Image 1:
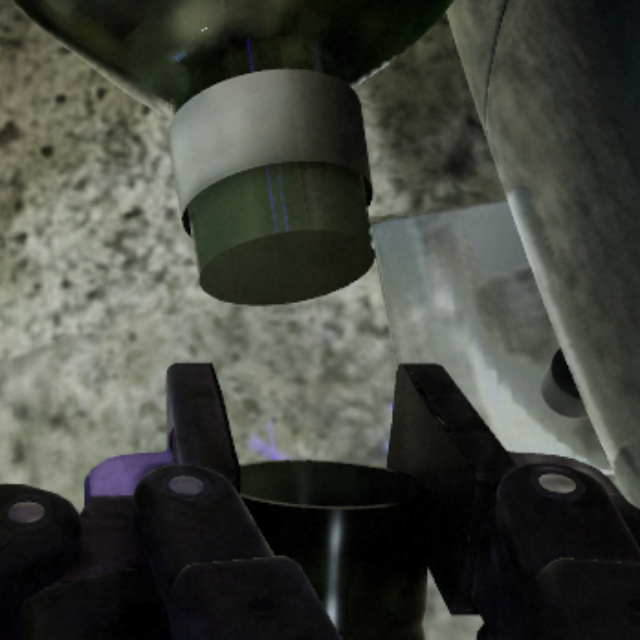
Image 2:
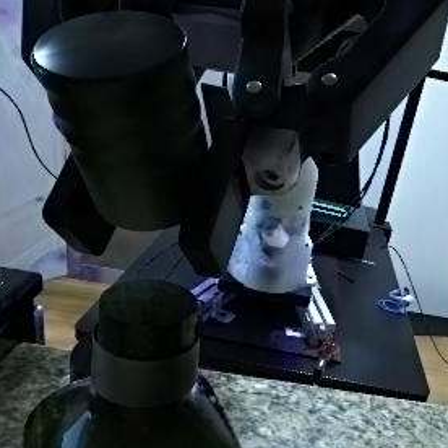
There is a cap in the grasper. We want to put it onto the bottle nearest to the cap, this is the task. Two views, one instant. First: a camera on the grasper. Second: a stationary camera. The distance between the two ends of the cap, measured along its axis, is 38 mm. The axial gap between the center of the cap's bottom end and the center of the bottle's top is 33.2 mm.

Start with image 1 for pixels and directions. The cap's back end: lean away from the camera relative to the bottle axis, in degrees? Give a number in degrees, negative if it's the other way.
26
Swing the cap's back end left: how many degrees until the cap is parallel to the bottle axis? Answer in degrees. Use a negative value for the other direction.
-10
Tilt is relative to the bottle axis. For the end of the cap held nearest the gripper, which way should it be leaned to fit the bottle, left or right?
right
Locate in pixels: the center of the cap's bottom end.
(318, 481)
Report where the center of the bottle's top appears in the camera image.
(286, 270)
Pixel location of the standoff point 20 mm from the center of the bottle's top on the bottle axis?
(306, 393)
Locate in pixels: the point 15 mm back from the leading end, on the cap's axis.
(316, 584)
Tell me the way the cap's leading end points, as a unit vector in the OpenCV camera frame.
[0.01, -1.00, -0.07]
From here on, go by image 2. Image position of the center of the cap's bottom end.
(155, 189)
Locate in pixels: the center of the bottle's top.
(150, 300)
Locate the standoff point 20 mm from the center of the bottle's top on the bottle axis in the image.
(154, 236)
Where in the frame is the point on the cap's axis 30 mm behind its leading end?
(121, 79)
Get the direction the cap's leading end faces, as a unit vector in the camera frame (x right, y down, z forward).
[-0.01, 0.63, 0.78]
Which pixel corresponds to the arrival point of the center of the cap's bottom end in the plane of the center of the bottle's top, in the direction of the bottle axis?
(149, 300)
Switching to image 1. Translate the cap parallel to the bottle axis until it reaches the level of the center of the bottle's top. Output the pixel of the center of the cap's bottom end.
(285, 271)
